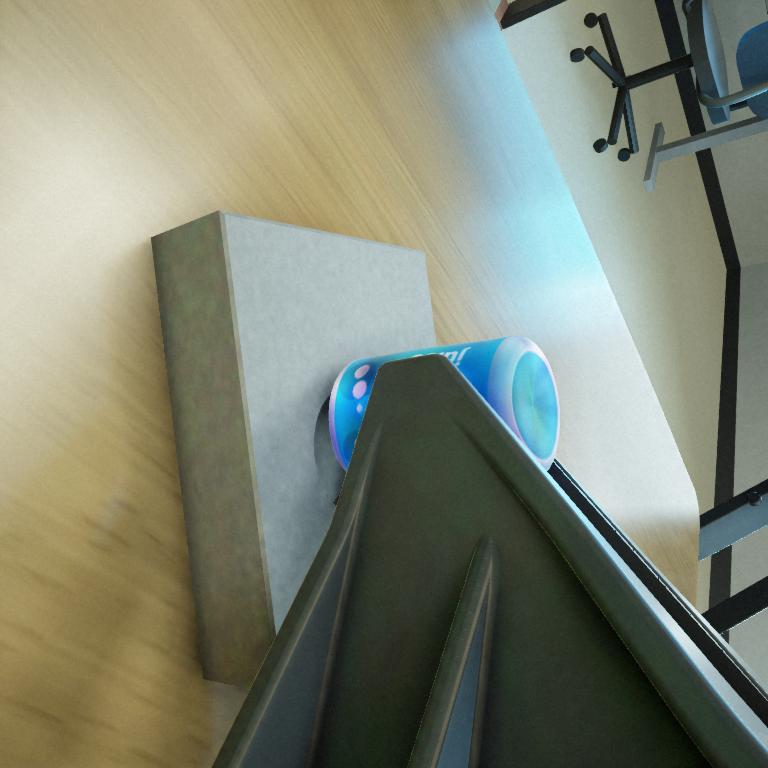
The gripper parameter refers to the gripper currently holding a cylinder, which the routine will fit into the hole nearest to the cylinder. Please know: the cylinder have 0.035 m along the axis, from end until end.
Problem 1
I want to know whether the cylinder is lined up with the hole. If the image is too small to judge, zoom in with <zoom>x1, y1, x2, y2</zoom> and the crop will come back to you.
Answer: <zoom>260, 190, 690, 620</zoom>
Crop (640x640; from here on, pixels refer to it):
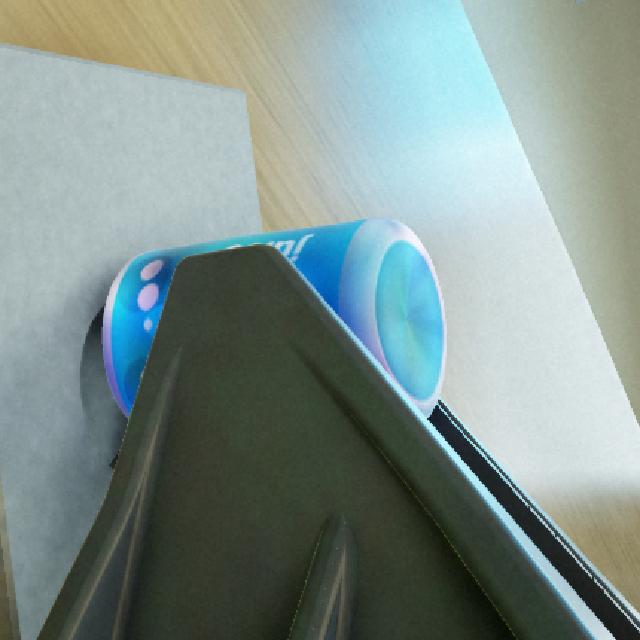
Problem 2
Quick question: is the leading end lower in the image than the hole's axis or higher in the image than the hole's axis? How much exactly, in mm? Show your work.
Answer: Leading end at (146, 344), hole at (141, 385)
Gap along the axis ≈ 3.3 mm
Pushed straight in, it lands at (126, 346)
Its miss has a component of 40.0 px up in the image
Scale that way ≈ 8.01 px/mm
Offset = 40.0 / 8.01 = 5.0 mm
So: 5.0 mm higher
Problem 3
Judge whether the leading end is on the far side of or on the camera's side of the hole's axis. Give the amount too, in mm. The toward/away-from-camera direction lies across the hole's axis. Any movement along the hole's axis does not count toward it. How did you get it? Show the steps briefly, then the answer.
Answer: Leading end at (146, 344), hole at (141, 385)
Gap along the axis ≈ 3.3 mm
Pushed straight in, it lands at (126, 346)
Its miss has a component of 11.9 px towards the camera
Scale that way ≈ 5.02 px/mm
Offset = 11.9 / 5.02 = 2.4 mm
So: 2.4 mm to the camera's side
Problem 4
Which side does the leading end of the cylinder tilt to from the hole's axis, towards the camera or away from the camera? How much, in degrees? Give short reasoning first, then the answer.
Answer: If it were straight, the cylinder would be seen about 52° from end-on
It's seen about 52° from end-on
Its tail end leans 52 - 52 = 0°
So: 0 degrees
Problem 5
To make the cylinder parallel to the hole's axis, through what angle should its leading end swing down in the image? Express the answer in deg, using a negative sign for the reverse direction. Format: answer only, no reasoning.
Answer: 1
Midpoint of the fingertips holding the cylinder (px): (282, 292)
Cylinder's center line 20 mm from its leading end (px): (288, 332)
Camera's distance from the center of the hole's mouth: 12.7 cm
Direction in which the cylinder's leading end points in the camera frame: [-0.80, 0.10, 0.59]
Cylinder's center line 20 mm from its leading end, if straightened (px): (288, 328)
